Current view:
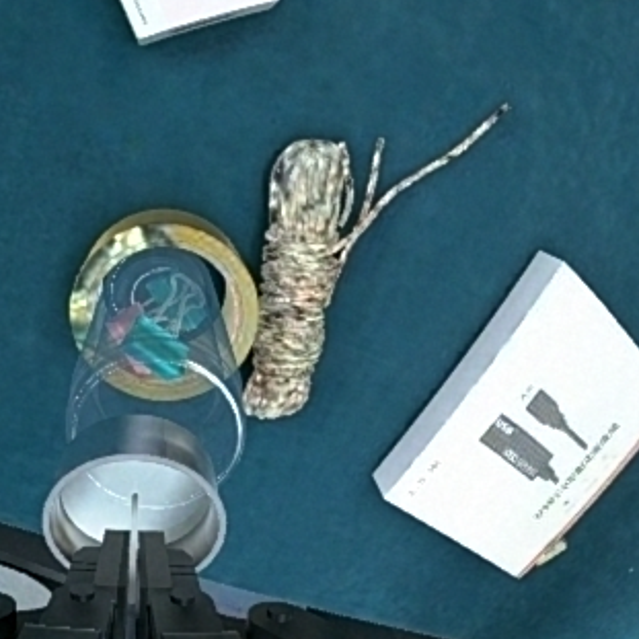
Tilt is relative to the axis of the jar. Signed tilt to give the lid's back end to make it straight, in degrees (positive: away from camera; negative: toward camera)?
-5°

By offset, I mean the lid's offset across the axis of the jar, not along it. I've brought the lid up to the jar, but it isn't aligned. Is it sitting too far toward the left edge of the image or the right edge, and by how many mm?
The left edge, 6 mm
